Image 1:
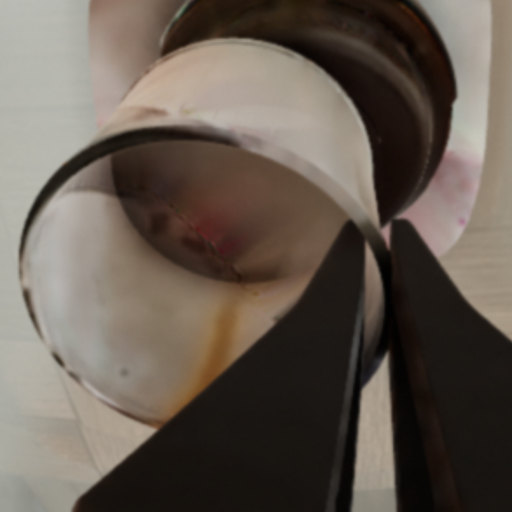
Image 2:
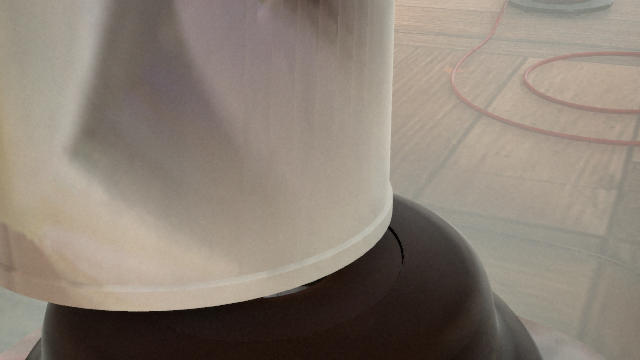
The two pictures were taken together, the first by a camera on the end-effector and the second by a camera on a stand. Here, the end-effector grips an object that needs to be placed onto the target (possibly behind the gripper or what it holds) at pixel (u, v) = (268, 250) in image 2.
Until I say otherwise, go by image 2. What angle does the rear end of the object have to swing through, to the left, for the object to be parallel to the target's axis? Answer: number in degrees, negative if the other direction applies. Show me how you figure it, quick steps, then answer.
Leading end at (186, 203)
20 mm back along its center line: (177, 75)
If it were straight, that would be at (170, 78)
The difference has a component of 7.1 px to the right
At about 7.09 px/mm, that's 7.1 / 7.09 = 1.0 mm
Its rear end leans asin(1.0 / 20) = 3° that way, so its leading end points to the left
Answer: 3
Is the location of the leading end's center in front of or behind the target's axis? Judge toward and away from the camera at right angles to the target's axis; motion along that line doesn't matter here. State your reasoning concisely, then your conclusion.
Image 2: leading end at (186, 203), target at (268, 250)
Image 1: leading end at (237, 169), target at (298, 157)
Let g be the gap along the axis, d the offset away from image 2's camera, and s the offset to the right in image 2
s ≈ -11.5 mm
In image 2 it looks 8.4 mm out along the axis: 0.86 g + 0.51 d + 0.03 s = 8.4
In image 1 it looks 3.8 mm out along the axis: 0.48 g - 0.66 d - 0.58 s = 3.8
Solving: g = 5.3 mm, d = 8.2 mm
Answer: Behind
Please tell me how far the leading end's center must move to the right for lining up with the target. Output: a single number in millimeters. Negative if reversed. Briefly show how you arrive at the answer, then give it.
Leading end at (186, 203), target at (268, 250)
Gap along the axis ≈ 5.3 mm
Pushed straight on, it lands at (190, 233)
Its miss has a component of 75.9 px to the left
Scale that way ≈ 6.6 px/mm
Offset = 75.9 / 6.6 = 11.5 mm
Answer: 11.5
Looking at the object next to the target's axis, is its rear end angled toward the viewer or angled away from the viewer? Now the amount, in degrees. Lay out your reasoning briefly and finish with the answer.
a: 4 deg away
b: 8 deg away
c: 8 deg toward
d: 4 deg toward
If it were straight, the object would be seen about 63° from end-on
It's seen about 67° from end-on
Its rear end leans 67 - 63 = 4° away from the viewer, so its leading end points toward the viewer
Answer: a
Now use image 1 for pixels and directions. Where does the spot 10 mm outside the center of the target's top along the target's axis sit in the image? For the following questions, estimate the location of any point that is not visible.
(297, 178)
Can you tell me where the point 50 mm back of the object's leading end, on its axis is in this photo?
(205, 293)
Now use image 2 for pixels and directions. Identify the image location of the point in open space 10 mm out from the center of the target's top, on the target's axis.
(264, 190)
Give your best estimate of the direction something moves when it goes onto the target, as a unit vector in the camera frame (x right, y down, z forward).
[0.04, 0.90, 0.43]
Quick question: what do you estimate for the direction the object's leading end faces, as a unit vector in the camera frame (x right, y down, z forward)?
[0.00, 0.93, 0.36]
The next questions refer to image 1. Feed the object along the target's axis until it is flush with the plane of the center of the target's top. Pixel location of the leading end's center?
(240, 159)
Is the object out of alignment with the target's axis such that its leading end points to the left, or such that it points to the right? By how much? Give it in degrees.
Right, 1 deg
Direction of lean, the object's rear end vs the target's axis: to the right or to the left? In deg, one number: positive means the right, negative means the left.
-1
